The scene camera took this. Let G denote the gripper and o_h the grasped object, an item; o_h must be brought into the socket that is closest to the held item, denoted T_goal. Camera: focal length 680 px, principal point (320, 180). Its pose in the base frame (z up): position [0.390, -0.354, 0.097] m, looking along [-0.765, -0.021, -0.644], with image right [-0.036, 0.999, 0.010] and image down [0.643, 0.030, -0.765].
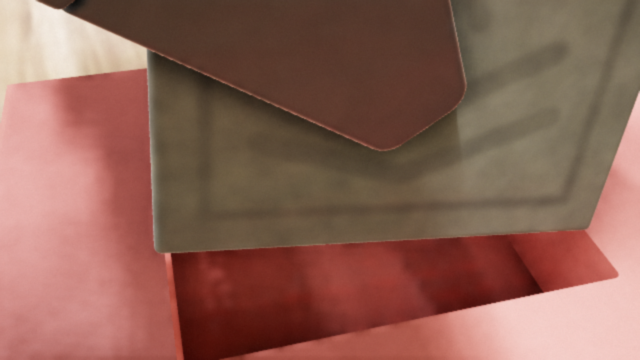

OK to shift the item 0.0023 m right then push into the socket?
Not yet. Swing the item's tail end 4° left and 9° toward the camera, pivoting on its bottom. Twist it 2° counterclockwise, as seen from its tail end. Then make that move, and guide it straight in.
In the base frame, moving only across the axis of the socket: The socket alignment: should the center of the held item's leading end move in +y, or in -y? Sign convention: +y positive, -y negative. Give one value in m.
0.0023
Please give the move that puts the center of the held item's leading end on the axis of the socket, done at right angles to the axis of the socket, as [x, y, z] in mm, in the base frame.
[0.1, 2.3, 0.0]
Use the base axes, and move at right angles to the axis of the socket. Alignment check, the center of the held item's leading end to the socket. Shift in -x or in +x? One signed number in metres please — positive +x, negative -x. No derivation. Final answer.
0.0001
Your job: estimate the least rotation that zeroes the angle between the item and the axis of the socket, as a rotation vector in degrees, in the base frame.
[5, 9, 0]
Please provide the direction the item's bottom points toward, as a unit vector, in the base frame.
[0.15, -0.08, -0.98]
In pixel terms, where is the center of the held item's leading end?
(339, 141)
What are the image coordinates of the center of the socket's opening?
(352, 181)
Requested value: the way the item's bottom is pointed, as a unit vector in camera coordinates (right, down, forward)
[-0.10, 0.85, 0.52]
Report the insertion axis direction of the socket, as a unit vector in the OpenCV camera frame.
[-0.01, 0.77, 0.64]
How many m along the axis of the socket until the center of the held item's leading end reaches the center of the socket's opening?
0.0077 m
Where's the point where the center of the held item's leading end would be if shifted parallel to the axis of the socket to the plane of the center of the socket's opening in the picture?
(337, 180)
